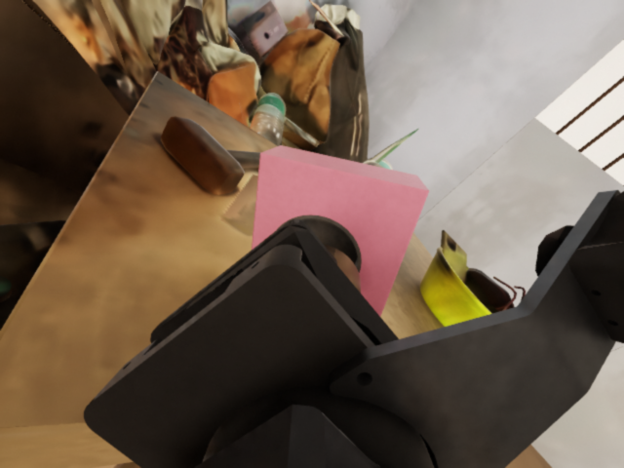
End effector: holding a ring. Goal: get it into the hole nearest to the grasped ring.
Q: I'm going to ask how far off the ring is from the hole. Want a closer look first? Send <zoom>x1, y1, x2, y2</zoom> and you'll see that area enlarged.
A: <zoom>230, 160, 410, 340</zoom>
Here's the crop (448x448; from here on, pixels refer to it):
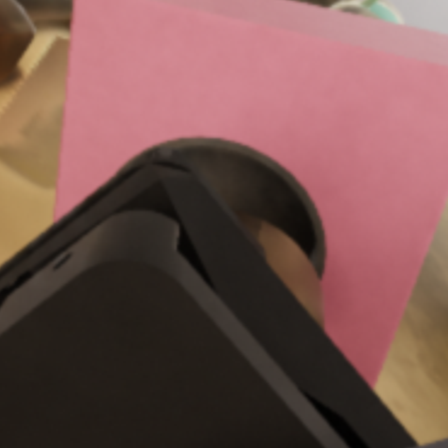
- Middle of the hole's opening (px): (207, 247)
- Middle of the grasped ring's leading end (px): (214, 303)
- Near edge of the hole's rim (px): (238, 151)
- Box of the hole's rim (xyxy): [103, 146, 316, 336]
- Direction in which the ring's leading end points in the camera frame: [0.17, -0.40, 0.90]
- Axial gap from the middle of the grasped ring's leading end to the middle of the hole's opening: 10.8 mm
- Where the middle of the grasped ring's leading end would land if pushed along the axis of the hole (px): (221, 281)
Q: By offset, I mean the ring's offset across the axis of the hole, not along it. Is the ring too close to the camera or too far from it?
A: Too far
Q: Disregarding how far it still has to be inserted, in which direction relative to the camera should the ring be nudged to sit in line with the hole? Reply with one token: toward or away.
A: toward
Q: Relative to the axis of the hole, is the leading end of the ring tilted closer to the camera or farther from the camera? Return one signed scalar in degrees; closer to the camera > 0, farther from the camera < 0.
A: -1
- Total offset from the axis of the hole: 11.0 mm
